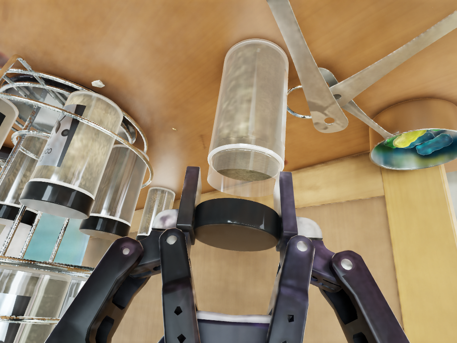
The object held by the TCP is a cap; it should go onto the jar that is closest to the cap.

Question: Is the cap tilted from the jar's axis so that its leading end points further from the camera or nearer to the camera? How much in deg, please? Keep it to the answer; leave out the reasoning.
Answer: 6 degrees further

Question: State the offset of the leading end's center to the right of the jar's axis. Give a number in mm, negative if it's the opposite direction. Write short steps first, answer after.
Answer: Leading end at (236, 216), jar at (244, 168)
Gap along the axis ≈ 27.5 mm
Pushed straight on, it lands at (242, 169)
Its miss has a component of 2.7 px to the left
Scale that way ≈ 1.77 px/mm
Offset = 2.7 / 1.77 = 1.5 mm
Final answer: -1.5

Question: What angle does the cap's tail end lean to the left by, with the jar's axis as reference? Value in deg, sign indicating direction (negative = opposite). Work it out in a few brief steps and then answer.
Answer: Leading end at (236, 216)
10 mm back along its center line: (234, 234)
If it were straight, that would be at (234, 235)
The difference has a component of 0.2 px to the right
At about 1.95 px/mm, that's 0.2 / 1.95 = 0.1 mm
Its tail end leans asin(0.1 / 10) = 1° that way, so its leading end points to the left
Final answer: -1

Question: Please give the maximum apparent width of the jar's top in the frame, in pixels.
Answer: 67

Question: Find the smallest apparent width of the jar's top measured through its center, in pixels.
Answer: 28

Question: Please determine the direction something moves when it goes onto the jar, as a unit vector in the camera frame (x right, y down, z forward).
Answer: [0.12, -0.90, 0.41]

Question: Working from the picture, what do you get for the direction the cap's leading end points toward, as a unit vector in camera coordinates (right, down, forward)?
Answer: [0.11, -0.85, 0.51]
